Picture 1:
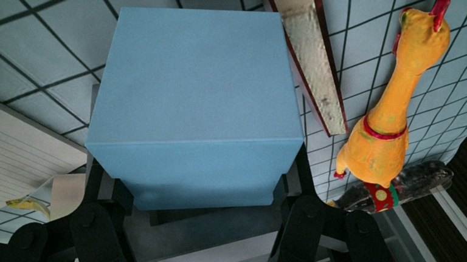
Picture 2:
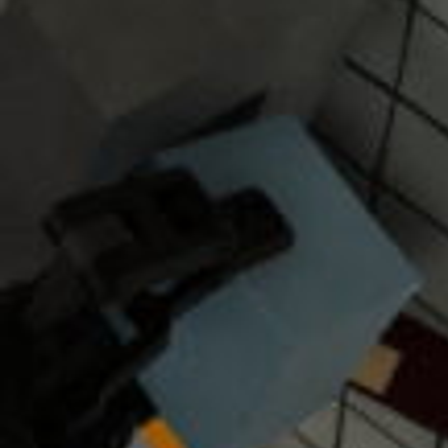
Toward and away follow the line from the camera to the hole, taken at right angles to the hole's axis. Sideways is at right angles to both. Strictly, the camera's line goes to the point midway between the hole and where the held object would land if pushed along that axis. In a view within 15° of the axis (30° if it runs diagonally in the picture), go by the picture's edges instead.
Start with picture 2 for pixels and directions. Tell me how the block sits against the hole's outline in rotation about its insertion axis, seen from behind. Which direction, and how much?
Clockwise, 11 degrees
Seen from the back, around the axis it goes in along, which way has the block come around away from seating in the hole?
Clockwise
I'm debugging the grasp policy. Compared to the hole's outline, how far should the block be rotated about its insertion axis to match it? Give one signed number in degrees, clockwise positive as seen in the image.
-11°
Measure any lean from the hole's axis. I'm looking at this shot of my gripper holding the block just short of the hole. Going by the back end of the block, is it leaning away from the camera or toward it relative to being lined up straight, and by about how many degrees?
Toward the camera, 3°
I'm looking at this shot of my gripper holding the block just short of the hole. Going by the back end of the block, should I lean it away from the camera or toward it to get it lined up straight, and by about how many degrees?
Away from the camera, 3°
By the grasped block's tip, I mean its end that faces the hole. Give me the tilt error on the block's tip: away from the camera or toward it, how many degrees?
Away from the camera, 3°
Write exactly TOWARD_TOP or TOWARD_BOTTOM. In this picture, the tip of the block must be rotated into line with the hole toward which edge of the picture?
TOWARD_BOTTOM
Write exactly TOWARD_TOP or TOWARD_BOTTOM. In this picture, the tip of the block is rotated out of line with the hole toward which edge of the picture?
TOWARD_TOP
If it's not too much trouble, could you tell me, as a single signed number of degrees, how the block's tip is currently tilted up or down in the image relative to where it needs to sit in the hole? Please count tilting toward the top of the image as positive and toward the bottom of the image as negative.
+3°
